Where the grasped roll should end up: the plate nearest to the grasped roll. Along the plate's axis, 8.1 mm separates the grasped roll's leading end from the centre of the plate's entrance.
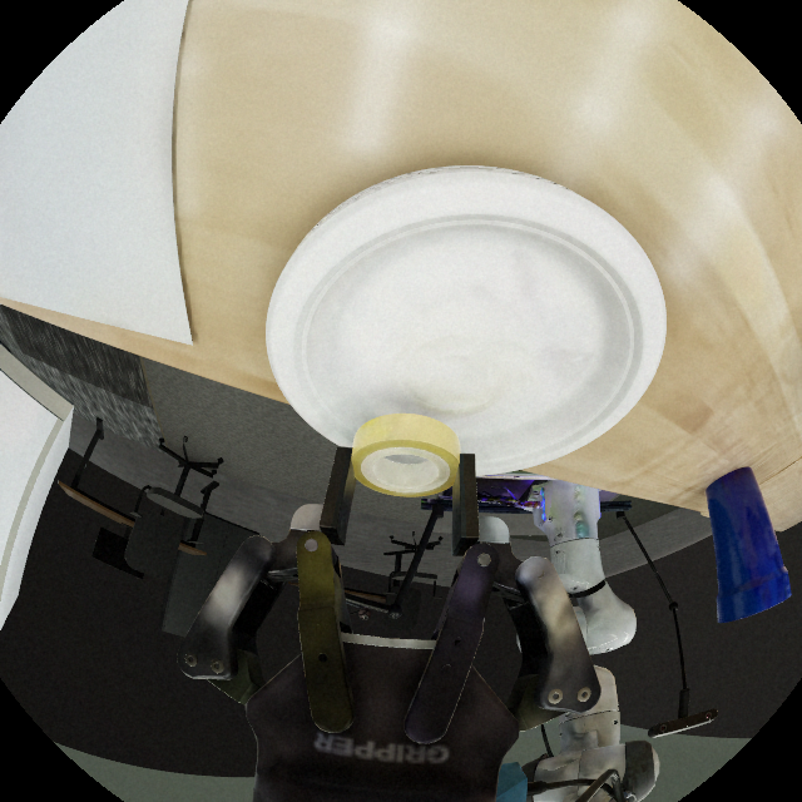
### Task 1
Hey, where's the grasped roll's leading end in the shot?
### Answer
(406, 447)
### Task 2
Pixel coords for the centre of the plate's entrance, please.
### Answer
(474, 389)
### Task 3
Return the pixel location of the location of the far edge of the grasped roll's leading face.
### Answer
(409, 474)
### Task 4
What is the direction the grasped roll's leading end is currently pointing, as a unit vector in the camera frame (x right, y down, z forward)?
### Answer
[0.07, -0.73, 0.68]
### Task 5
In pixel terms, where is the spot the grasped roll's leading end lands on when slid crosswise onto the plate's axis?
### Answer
(475, 406)
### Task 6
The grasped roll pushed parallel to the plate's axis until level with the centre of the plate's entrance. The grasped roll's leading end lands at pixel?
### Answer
(408, 431)
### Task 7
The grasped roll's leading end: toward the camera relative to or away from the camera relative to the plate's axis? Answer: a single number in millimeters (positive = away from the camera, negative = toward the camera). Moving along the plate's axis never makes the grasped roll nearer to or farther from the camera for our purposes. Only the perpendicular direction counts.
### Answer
+29.9
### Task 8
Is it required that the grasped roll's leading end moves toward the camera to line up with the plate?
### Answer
yes
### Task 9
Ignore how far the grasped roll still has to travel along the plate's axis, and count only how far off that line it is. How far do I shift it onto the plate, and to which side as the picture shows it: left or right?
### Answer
26.5 mm to the right
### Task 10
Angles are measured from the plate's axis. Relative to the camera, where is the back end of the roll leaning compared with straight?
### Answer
Toward the camera
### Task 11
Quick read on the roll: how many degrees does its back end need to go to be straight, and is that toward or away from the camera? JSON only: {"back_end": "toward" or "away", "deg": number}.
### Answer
{"back_end": "away", "deg": 5.0}
